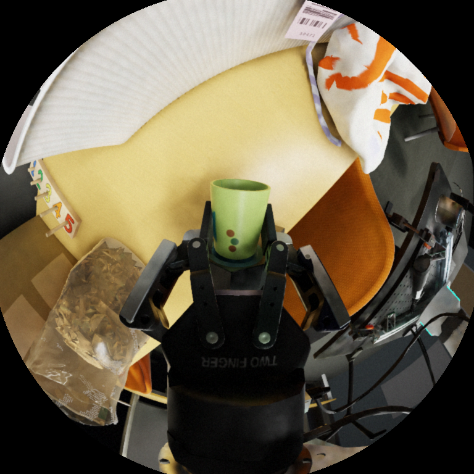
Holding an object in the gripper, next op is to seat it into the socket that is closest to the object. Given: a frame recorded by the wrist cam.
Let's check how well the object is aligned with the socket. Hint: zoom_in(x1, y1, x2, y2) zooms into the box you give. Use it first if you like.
zoom_in(160, 140, 300, 280)
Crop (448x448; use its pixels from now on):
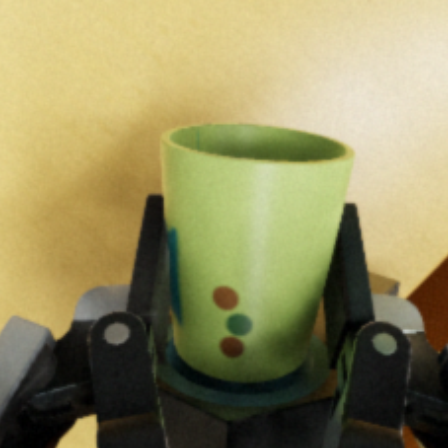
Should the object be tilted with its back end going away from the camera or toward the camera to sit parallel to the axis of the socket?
away
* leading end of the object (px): x=241, y=344
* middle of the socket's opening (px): x=240, y=351
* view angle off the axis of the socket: 60°
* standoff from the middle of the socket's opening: 3.5 mm
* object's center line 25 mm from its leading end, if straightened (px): x=247, y=258
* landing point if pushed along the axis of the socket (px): x=240, y=355
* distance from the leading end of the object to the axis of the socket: 2.0 mm
